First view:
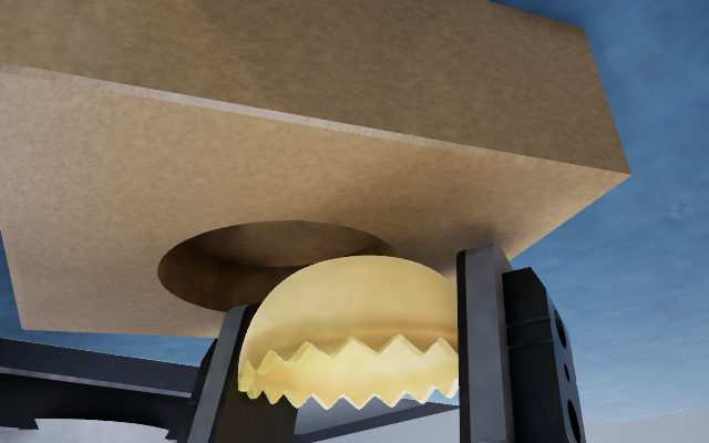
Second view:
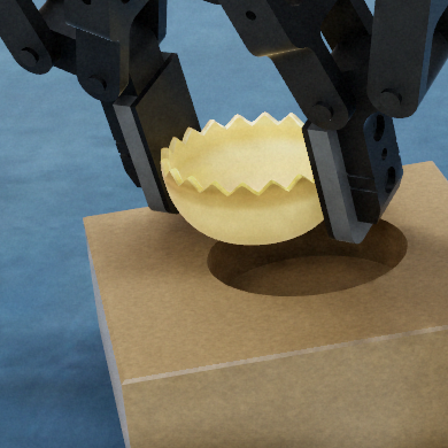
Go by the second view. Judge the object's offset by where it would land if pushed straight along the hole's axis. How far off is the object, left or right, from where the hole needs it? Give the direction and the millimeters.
11 mm left
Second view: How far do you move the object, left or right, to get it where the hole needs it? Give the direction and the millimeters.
11 mm right
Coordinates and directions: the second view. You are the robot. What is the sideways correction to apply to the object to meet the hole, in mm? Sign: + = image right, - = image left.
+11 mm
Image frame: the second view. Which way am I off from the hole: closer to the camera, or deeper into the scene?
Deeper into the scene.
